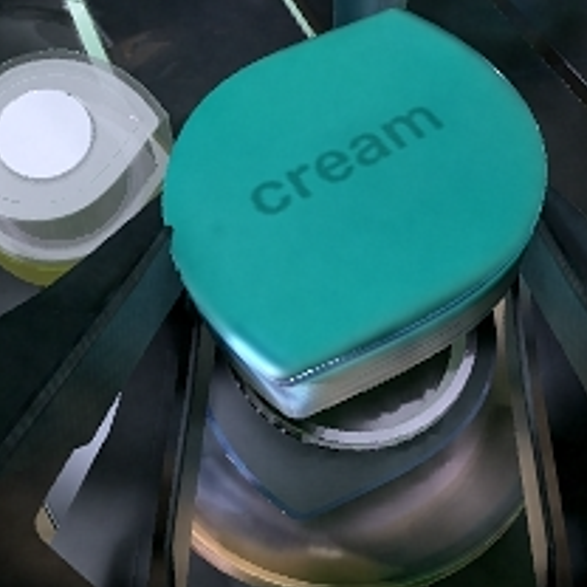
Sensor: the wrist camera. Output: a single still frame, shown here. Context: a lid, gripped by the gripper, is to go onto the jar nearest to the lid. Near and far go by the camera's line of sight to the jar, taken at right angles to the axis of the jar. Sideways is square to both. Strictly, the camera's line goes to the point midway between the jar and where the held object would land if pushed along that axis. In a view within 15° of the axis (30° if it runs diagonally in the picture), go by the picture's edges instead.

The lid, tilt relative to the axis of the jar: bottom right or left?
Right
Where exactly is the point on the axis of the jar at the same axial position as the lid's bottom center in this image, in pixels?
(363, 309)
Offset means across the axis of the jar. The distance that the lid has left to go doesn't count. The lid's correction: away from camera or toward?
Toward the camera.
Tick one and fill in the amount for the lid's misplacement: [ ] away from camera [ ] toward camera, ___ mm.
Away from camera, 12.1 mm
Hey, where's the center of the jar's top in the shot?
(355, 322)
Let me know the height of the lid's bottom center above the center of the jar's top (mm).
6.7 mm
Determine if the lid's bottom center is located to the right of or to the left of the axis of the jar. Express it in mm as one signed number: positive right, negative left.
-6.1
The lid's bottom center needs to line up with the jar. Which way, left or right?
Right
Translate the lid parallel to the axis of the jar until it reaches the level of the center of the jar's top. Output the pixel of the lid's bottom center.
(349, 236)
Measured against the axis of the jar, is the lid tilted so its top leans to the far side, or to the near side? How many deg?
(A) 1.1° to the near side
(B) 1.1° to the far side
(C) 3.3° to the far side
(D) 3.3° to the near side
C
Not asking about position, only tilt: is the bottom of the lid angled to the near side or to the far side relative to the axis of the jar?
Near side
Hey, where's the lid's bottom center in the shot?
(356, 219)
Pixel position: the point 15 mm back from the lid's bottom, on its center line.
(352, 157)
